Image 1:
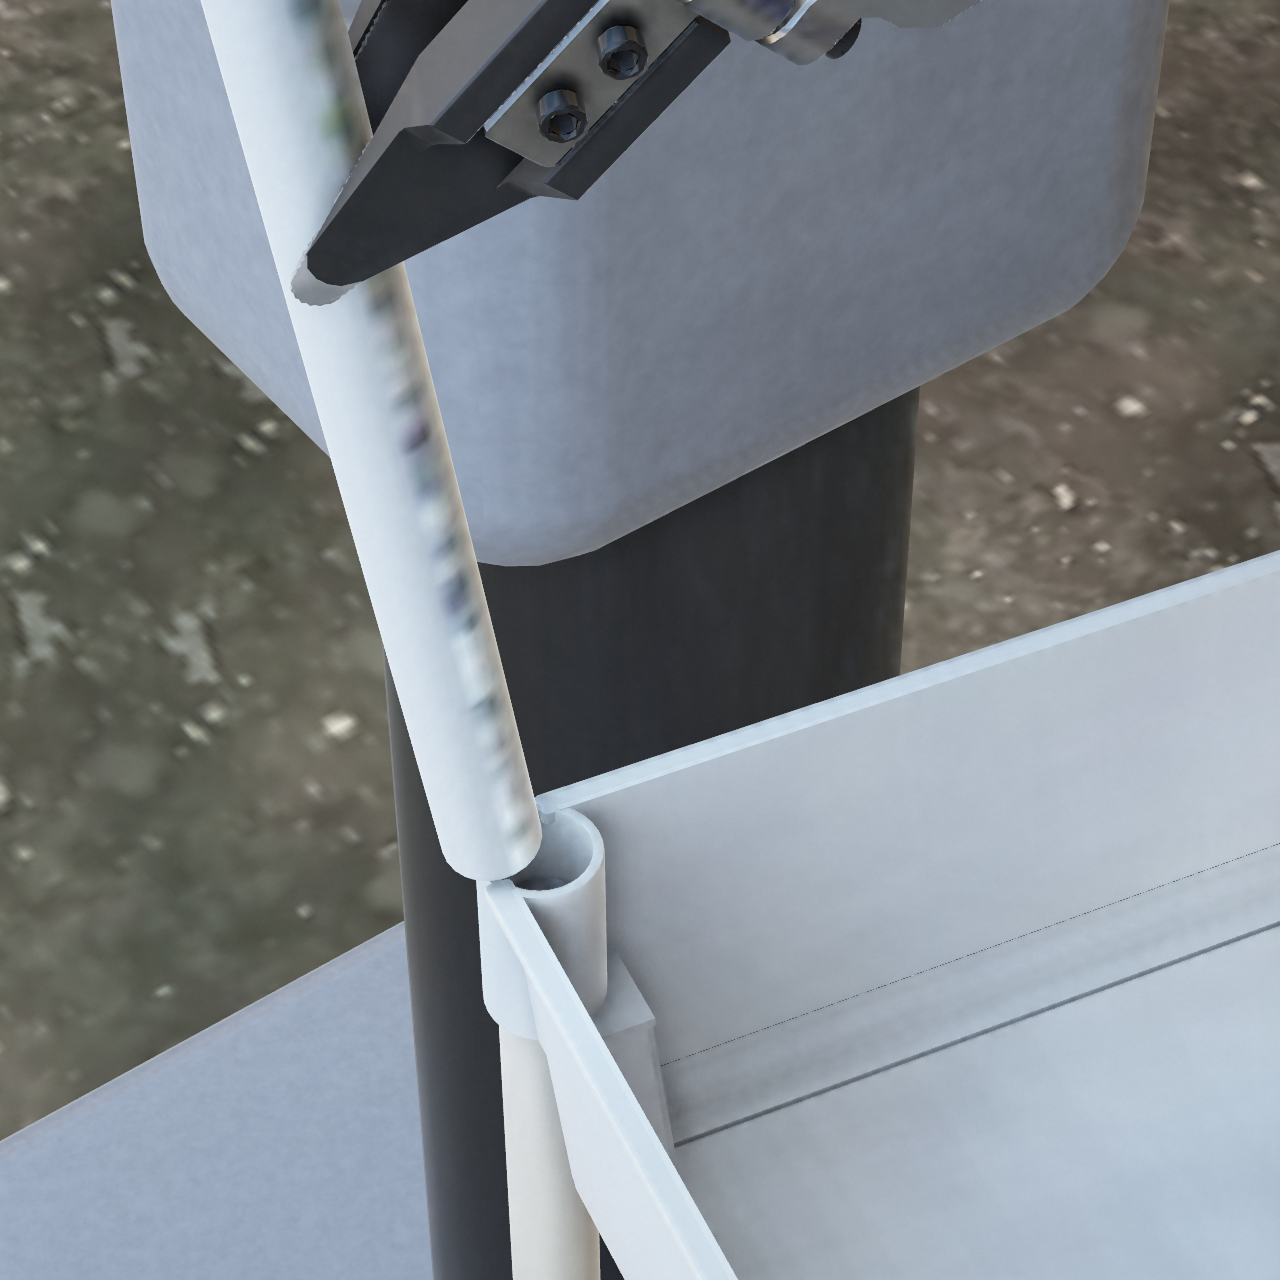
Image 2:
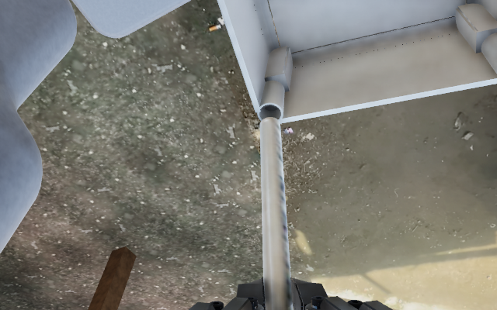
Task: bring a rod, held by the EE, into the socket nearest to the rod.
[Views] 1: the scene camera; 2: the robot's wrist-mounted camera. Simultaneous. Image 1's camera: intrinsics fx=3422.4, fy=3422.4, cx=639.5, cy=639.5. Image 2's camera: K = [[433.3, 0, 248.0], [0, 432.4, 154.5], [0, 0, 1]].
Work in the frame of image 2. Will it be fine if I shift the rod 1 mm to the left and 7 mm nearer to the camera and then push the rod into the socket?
No. Tilt the rod's tail end 6° to the left and 7° nearer to the camera, pivoting on its leading end. Then make that move, and push it straight in.
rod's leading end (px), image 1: [492, 840]
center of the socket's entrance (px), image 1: [539, 849]
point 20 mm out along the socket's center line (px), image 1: [535, 752]
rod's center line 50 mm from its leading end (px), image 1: [432, 614]
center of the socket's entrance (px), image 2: [270, 113]
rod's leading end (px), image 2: [270, 124]
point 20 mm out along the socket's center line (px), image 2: [268, 130]
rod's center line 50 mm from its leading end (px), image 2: [272, 179]
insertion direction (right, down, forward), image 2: [0.09, -0.64, 0.76]
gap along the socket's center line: 3 mm
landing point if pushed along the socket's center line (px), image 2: [270, 121]
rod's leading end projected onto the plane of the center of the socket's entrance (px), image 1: [493, 856]

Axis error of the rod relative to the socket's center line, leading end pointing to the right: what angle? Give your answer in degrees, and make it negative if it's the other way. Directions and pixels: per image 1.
7

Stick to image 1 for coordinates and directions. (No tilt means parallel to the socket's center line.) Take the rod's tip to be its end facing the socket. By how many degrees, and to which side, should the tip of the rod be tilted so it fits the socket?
7° to the left

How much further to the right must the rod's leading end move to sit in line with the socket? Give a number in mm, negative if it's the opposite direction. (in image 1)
7

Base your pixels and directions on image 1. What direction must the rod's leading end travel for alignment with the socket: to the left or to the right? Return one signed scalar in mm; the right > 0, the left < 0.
7
